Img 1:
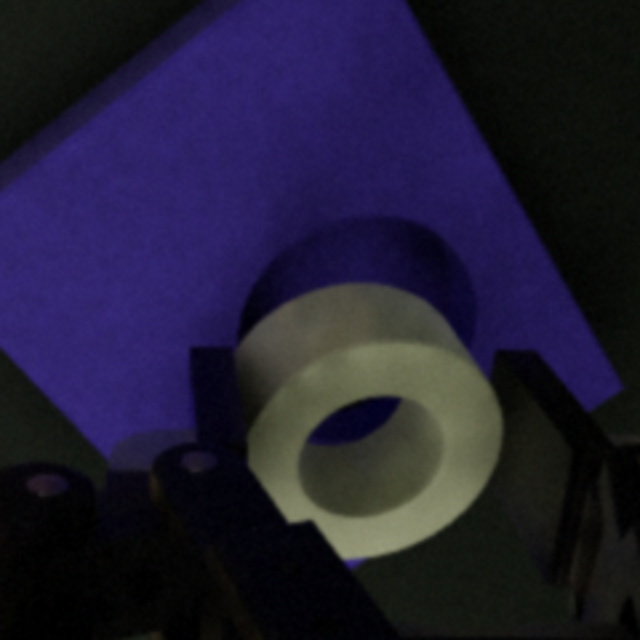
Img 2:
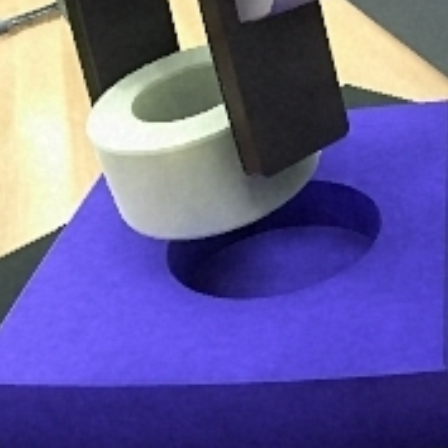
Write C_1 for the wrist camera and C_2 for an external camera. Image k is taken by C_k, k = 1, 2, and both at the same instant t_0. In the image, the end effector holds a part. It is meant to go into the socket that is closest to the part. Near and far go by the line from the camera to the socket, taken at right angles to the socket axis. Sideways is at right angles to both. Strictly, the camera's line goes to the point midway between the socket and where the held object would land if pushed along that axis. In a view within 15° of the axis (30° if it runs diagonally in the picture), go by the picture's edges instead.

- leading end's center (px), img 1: [339, 391]
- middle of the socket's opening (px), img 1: [358, 334]
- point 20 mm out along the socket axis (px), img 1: [394, 381]
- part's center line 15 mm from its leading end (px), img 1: [364, 441]
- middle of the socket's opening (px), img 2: [272, 234]
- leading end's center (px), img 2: [219, 176]
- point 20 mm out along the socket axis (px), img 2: [252, 146]
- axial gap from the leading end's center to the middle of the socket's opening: 13.8 mm
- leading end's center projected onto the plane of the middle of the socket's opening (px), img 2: [234, 234]
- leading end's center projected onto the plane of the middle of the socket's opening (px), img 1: [318, 358]

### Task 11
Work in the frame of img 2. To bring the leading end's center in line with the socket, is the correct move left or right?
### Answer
right

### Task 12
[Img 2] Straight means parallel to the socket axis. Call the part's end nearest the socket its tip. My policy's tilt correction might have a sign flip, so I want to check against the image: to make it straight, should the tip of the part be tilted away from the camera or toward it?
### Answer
The tip should be tilted toward the camera.

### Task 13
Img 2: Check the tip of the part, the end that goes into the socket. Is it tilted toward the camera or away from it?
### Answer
Away from it

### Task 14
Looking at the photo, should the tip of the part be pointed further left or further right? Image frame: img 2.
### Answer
It should be pointed further left.

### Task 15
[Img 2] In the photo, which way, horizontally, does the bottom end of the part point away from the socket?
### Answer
Right

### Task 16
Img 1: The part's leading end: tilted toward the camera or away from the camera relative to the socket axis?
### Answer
toward

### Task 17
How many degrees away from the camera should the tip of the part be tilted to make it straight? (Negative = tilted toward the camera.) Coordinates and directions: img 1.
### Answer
4.8°
